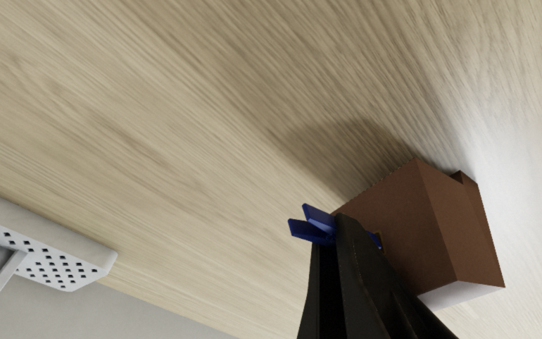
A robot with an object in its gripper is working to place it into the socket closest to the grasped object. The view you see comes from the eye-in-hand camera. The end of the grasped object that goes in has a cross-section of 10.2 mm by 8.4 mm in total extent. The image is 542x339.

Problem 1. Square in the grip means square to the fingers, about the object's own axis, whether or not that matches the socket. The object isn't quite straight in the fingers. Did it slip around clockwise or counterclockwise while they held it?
It slipped around counterclockwise, 18.2 degrees.

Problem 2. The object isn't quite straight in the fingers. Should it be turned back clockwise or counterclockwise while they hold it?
It should be turned back clockwise, 18.2 degrees.

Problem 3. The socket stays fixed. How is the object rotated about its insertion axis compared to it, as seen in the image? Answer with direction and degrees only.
counterclockwise 14.7 degrees

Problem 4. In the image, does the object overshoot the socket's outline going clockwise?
No.

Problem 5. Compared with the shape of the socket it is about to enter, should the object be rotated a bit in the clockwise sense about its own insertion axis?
Yes

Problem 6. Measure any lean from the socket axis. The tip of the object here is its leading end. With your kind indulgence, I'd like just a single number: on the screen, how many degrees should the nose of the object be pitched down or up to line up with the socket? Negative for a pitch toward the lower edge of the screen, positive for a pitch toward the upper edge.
+5.4°

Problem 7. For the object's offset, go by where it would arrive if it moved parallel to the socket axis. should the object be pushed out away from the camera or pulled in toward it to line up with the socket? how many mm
pushed out away from the camera, 7 mm

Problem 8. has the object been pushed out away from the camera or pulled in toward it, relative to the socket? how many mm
pulled in toward the camera, 7 mm
